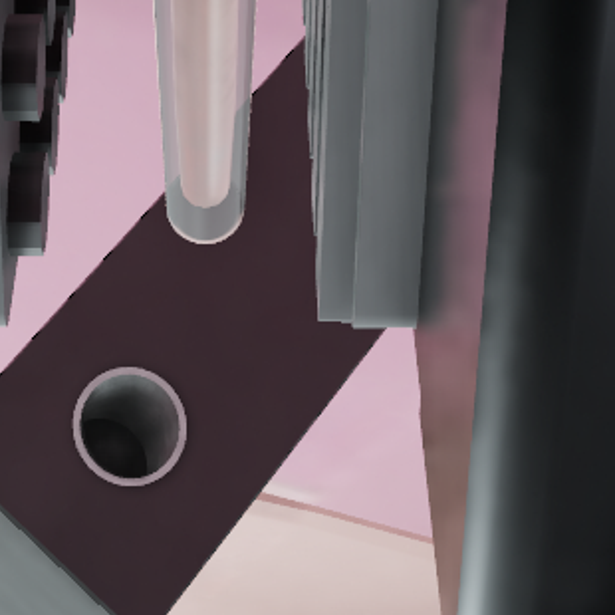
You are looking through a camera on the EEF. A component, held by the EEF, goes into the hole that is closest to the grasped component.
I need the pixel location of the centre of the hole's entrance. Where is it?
(130,425)
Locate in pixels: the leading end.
(205,210)
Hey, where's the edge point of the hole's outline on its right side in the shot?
(179,429)
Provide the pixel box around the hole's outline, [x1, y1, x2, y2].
[79, 374, 179, 478]
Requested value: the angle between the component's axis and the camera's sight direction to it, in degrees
21°
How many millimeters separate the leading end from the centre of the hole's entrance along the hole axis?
32.1 mm
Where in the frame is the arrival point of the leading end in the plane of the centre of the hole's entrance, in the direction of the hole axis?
(133,325)
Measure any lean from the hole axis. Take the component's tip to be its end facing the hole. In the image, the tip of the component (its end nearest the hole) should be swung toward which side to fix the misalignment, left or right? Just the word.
left
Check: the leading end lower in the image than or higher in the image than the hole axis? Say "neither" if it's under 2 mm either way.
Higher
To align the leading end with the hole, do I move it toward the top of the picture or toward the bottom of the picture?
Down
